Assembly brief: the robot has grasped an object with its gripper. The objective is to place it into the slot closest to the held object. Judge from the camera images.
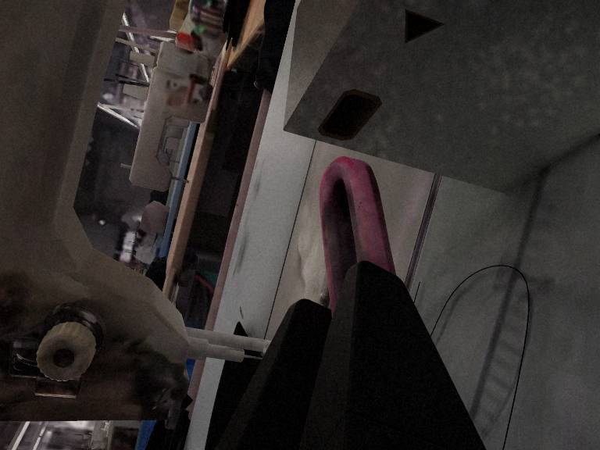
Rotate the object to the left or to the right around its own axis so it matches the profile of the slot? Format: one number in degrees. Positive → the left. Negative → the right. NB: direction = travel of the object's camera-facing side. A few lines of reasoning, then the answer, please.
Across its leading end, its midline runs from (328, 159) to (354, 165)
Matched to the slot, that would run from (327, 160) to (356, 163)
So it's rolled about 10° to the right
Answer: 10

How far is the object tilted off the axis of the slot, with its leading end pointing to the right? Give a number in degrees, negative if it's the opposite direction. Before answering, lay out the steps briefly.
Leading end at (342, 162)
20 mm back along its center line: (355, 237)
If it were straight, that would be at (337, 237)
The difference has a component of 17.1 px to the right
At about 4.46 px/mm, that's 17.1 / 4.46 = 3.8 mm
Its back end leans asin(3.8 / 20) = 11° that way, so its leading end points to the left
Answer: -11

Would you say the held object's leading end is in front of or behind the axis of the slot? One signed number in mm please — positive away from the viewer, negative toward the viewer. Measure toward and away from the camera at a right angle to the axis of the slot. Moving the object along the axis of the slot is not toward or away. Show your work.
Leading end at (342, 162), slot at (348, 117)
Gap along the axis ≈ 16.0 mm
Pushed straight in, it lands at (344, 108)
Its miss has a component of 8.1 px toward the viewer
Scale that way ≈ 2.43 px/mm
Offset = 8.1 / 2.43 = 3.3 mm
Answer: -3.3

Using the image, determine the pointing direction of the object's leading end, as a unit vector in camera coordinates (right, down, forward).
[-0.11, -0.90, 0.43]

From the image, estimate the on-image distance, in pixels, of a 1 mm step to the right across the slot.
3.9
